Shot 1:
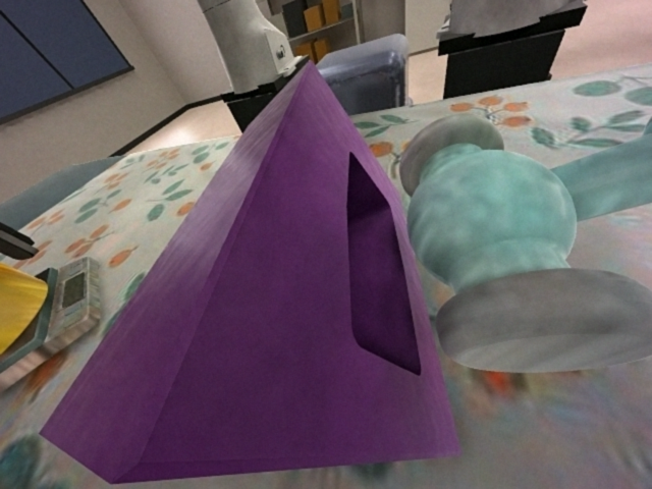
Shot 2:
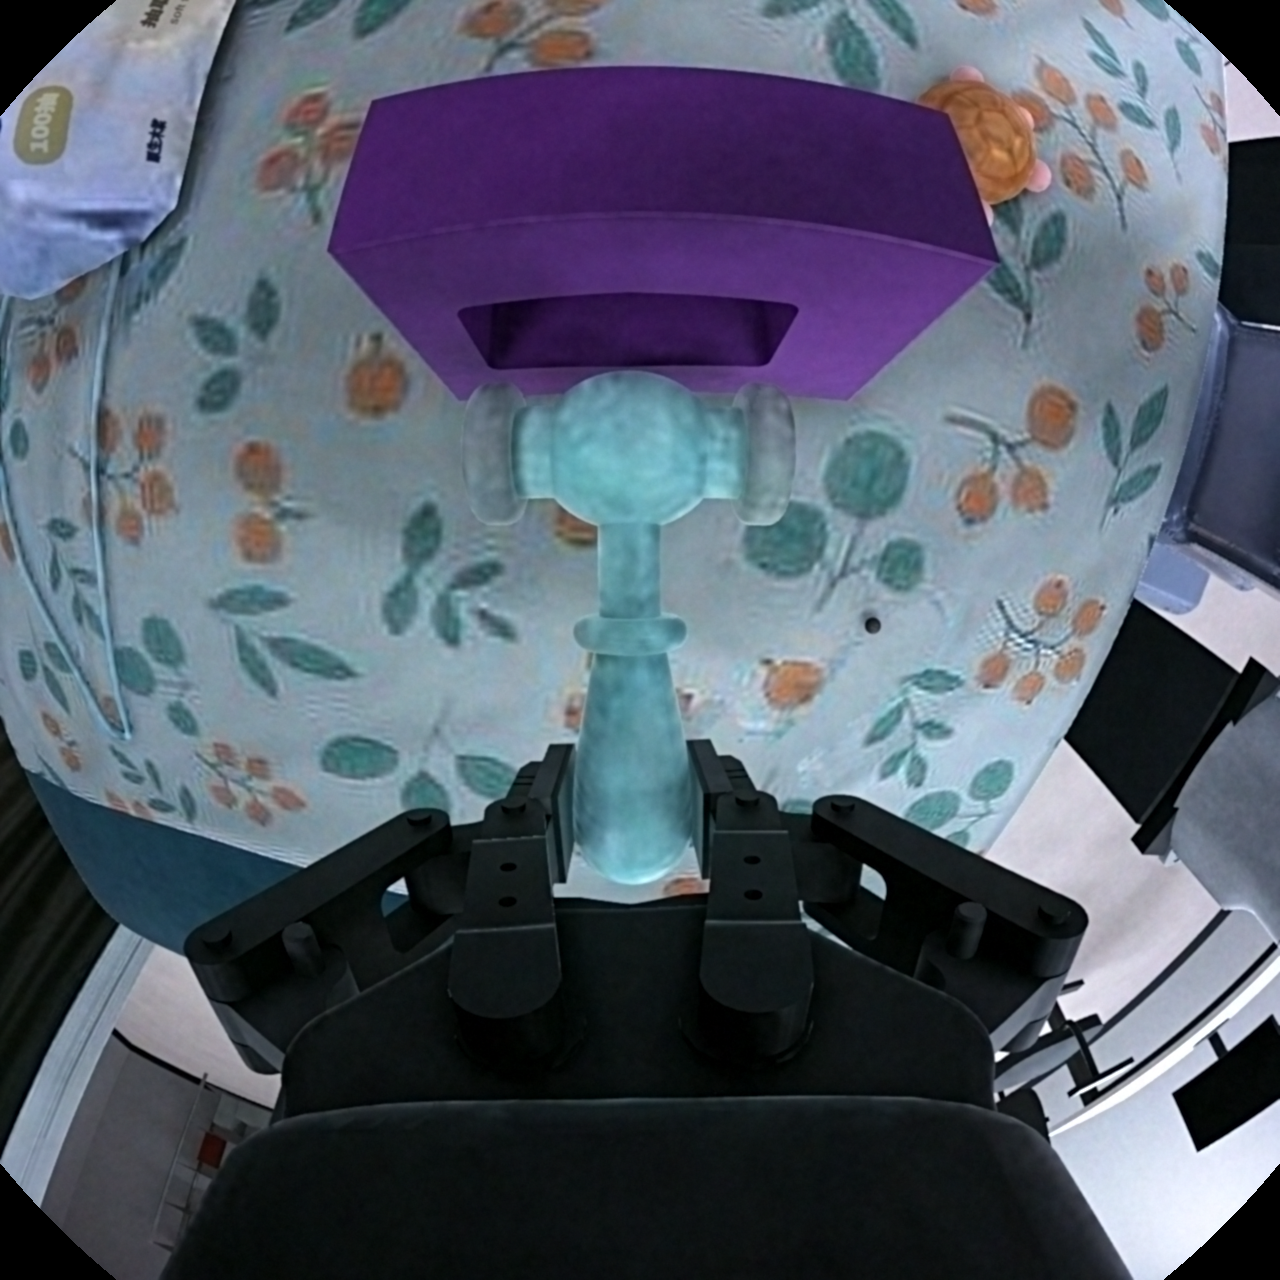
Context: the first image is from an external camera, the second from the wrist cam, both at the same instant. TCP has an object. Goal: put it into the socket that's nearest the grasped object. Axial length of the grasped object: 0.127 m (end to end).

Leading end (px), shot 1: (410, 242)
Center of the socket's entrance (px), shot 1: (379, 242)
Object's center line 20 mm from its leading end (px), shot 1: (481, 221)
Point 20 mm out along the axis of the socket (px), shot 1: (442, 217)
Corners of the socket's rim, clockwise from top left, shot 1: (347, 145), (391, 207), (425, 379), (346, 340)
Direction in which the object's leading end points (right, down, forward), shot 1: [-0.83, 0.31, 0.46]
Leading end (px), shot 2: (628, 374)
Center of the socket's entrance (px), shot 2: (628, 334)
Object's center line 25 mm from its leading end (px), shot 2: (628, 476)
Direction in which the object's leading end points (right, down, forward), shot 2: [0.00, -0.99, -0.15]
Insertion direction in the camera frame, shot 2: [-0.01, -1.00, -0.06]
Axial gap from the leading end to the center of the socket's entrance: 8.2 mm
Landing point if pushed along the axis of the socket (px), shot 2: (628, 344)
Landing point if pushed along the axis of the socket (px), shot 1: (387, 251)
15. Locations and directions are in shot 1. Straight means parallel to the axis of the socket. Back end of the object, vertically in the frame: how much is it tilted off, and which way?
3.9°, down
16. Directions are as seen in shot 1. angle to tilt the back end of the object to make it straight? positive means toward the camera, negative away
+3.6°
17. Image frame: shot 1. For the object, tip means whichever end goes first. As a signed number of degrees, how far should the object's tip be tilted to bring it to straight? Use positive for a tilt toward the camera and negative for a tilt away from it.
-3.6°
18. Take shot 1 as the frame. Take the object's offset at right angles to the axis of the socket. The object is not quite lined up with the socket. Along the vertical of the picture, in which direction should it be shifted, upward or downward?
Upward
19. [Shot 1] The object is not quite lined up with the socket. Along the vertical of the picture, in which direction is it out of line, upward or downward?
Downward
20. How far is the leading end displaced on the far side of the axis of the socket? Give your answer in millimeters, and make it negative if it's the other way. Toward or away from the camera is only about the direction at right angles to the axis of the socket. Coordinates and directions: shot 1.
4.4
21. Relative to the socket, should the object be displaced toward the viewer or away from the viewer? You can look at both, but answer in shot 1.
Toward the viewer
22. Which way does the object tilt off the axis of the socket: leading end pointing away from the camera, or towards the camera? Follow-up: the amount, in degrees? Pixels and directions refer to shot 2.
5.2° towards
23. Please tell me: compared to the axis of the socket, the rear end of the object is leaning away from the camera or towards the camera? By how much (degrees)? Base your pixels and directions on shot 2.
5.2° away
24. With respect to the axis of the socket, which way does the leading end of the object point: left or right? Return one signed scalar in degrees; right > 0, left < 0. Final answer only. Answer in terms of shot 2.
0.5
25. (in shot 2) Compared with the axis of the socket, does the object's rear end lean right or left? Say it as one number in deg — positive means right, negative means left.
-0.5
